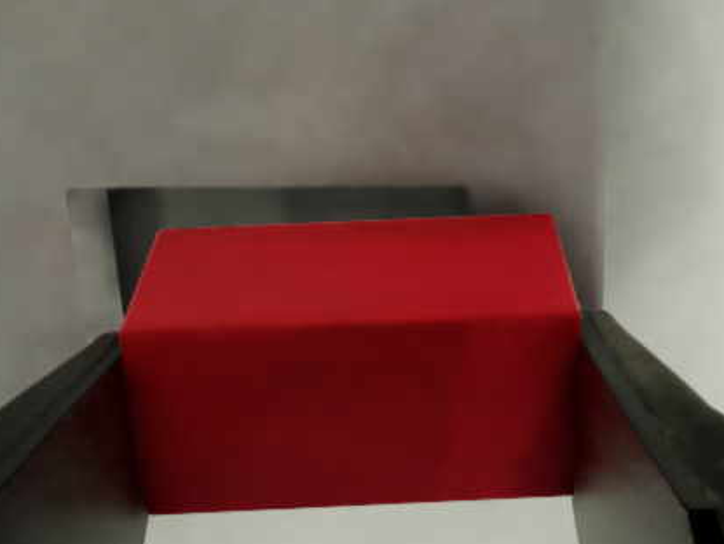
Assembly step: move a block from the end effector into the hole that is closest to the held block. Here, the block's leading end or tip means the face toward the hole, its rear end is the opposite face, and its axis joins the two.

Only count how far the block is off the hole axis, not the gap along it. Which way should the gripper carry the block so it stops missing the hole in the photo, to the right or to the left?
It should carry it to the left.

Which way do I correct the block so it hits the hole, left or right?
left

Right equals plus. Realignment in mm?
-12 mm

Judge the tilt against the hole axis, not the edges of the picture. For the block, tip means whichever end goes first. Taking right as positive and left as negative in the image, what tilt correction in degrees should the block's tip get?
6°

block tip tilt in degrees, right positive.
-6
